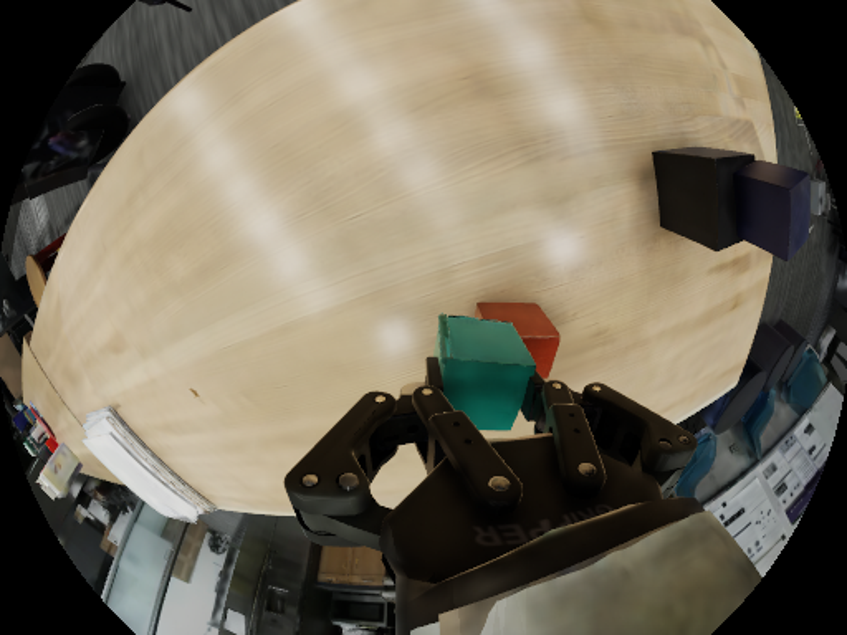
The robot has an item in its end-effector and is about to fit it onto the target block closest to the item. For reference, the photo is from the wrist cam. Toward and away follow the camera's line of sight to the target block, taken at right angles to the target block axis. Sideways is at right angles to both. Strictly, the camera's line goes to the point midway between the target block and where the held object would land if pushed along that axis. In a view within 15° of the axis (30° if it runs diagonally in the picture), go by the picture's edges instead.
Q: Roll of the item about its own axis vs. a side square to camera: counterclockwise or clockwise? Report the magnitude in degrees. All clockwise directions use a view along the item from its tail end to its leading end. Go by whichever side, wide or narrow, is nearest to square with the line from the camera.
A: Clockwise, 26 deg

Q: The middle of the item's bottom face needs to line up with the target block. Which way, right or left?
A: Right

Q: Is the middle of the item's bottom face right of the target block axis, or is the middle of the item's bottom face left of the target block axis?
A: Left

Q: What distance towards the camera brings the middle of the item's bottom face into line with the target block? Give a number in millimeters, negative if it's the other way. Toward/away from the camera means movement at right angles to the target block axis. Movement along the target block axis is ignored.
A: -31.2

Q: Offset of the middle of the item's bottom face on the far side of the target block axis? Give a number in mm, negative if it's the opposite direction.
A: -31.2

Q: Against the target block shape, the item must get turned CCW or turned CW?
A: CCW

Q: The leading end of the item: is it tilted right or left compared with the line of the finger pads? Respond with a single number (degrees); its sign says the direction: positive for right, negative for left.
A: 0

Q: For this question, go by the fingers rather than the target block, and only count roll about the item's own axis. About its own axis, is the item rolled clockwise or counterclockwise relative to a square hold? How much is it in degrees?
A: Clockwise, 6 deg

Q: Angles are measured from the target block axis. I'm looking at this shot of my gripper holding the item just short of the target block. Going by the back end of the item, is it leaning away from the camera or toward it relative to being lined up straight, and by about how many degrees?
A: Toward the camera, 4°

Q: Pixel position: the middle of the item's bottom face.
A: [469, 350]

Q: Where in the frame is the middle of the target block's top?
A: [520, 367]

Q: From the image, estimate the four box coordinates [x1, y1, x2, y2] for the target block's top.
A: [478, 336, 562, 395]

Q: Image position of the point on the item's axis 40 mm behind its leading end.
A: [481, 391]

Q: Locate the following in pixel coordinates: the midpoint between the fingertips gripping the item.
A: [473, 369]

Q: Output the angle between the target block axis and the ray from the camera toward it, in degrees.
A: 43 deg

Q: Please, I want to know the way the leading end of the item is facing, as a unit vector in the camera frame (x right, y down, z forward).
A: [-0.02, -0.42, 0.91]

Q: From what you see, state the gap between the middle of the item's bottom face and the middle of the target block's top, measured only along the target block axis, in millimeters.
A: 3.1 mm

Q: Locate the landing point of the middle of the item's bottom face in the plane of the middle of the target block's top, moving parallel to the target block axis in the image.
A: [468, 347]

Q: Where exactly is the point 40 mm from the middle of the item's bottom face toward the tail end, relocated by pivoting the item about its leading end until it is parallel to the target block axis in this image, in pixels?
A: [480, 395]
